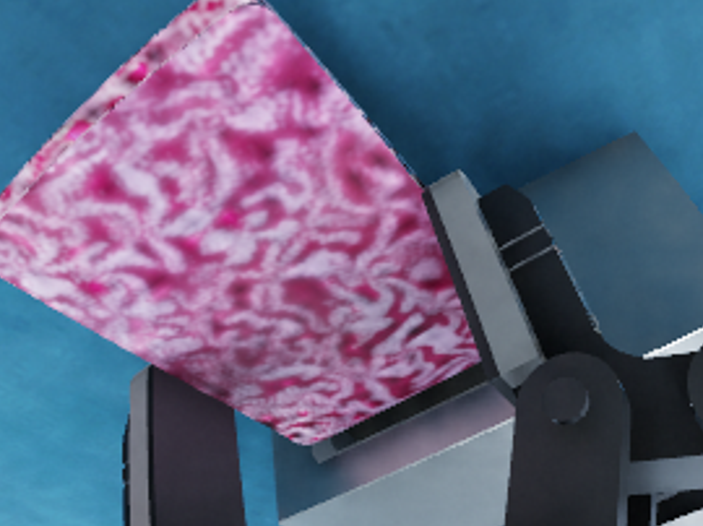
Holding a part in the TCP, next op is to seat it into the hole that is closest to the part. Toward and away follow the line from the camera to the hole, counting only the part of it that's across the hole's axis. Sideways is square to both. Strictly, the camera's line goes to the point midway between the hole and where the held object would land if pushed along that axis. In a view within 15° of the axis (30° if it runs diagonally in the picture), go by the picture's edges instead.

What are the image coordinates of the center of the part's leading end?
[411, 384]
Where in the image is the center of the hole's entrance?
[444, 383]
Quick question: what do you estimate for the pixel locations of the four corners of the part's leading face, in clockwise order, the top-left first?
[308, 424], [519, 315], [528, 337], [312, 446]
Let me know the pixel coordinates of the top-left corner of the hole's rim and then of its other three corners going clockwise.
[328, 424], [561, 309], [575, 338], [332, 453]
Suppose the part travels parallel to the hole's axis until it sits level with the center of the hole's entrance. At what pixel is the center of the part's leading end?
[427, 400]
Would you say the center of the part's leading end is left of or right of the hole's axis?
Left
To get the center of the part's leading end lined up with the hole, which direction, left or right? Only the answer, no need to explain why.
Right
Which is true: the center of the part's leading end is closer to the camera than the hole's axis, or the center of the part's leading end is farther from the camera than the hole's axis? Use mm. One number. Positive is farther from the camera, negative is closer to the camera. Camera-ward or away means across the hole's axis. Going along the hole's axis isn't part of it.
0
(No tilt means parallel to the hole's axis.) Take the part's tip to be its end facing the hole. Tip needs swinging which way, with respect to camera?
Toward the camera.
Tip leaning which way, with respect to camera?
Away from the camera.
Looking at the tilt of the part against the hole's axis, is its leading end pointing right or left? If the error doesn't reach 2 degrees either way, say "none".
Right
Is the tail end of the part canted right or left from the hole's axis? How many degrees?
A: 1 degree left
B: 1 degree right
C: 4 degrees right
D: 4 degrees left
D
